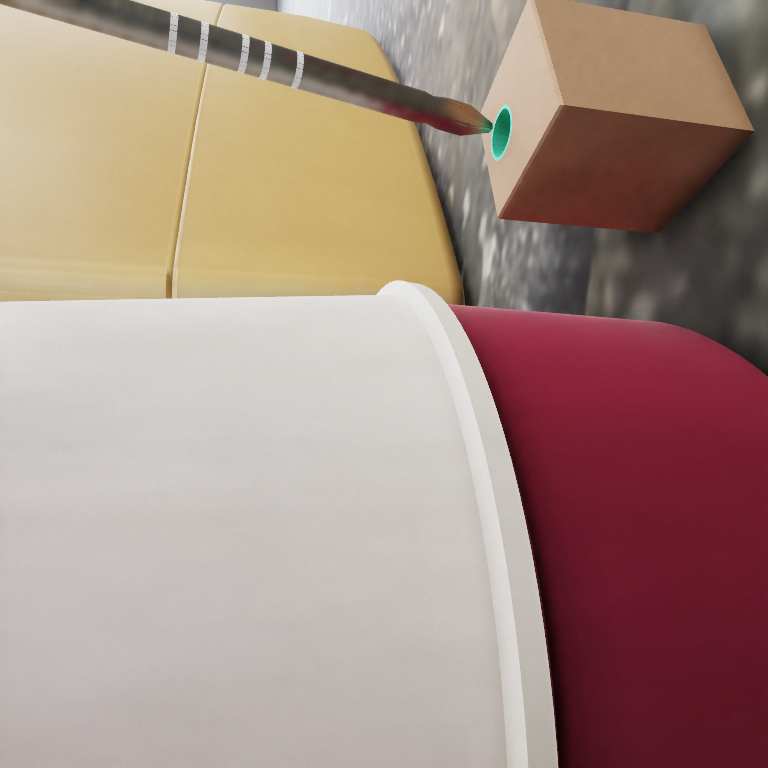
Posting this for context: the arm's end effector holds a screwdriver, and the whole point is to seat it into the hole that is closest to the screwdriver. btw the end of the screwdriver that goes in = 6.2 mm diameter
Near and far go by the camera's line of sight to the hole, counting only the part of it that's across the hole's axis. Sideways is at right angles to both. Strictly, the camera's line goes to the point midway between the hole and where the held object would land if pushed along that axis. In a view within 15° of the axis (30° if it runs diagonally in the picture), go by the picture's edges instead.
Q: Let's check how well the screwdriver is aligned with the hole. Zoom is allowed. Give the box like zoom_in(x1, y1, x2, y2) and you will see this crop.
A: zoom_in(390, 0, 570, 180)
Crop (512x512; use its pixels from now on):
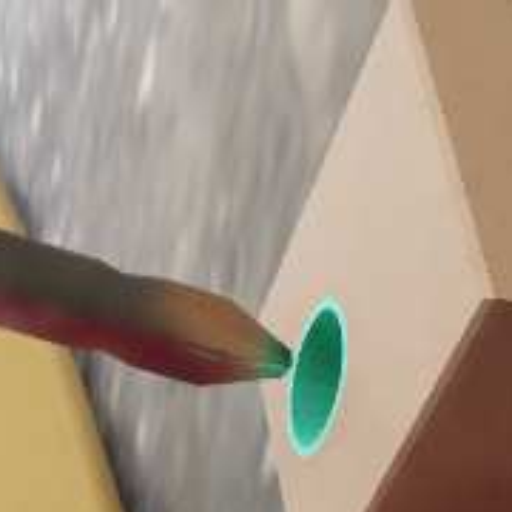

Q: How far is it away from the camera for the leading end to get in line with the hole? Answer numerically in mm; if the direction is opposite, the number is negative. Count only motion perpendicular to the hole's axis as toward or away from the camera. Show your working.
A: Leading end at x=292, y=366, hole at x=315, y=378
Gap along the axis ≈ 1.8 mm
Pushed straight in, it lands at x=314, y=368
Its miss has a component of 3.6 px away from the camera
Scale that way ≈ 4.68 px/mm
Offset = 3.6 / 4.68 = 0.8 mm
=> -0.8

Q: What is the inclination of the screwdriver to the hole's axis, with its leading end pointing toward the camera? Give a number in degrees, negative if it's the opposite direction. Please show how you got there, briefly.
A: If it were straight, the screwdriver would be seen about 70° from end-on
It's seen about 60° from end-on
Its back end leans 70 - 60 = 10° toward the camera, so its leading end points away from the camera
=> -10

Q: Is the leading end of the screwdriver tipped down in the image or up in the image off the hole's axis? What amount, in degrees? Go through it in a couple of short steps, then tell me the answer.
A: Leading end at x=292, y=366
10 mm back along its center line: x=181, y=333
If it were straight, that would be at x=169, y=350
The difference has a component of 19.0 px up in the image
At about 14.6 px/mm, that's 19.0 / 14.6 = 1.3 mm
Its back end leans asin(1.3 / 10) = 7° that way, so its leading end points down in the image
=> down, 7°
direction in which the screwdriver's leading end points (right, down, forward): [0.91, 0.07, 0.41]
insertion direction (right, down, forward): [0.98, 0.02, 0.21]
